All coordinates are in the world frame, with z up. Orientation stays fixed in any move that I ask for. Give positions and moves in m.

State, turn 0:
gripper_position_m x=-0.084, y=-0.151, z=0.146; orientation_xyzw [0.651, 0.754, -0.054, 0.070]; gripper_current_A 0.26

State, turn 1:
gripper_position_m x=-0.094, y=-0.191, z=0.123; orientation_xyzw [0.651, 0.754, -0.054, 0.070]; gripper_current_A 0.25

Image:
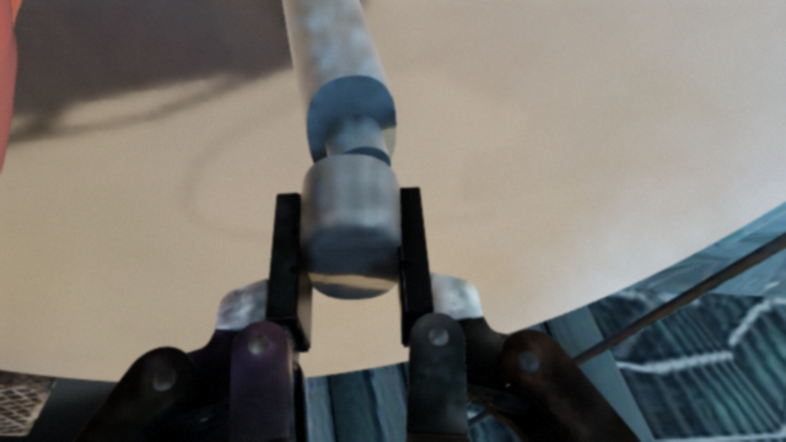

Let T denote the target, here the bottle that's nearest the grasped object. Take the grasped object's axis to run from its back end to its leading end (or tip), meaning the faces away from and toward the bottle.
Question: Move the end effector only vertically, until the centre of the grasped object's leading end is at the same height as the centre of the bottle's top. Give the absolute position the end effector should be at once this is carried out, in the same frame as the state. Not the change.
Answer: x=-0.094, y=-0.191, z=0.114
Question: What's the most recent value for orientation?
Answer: [0.651, 0.754, -0.054, 0.070]
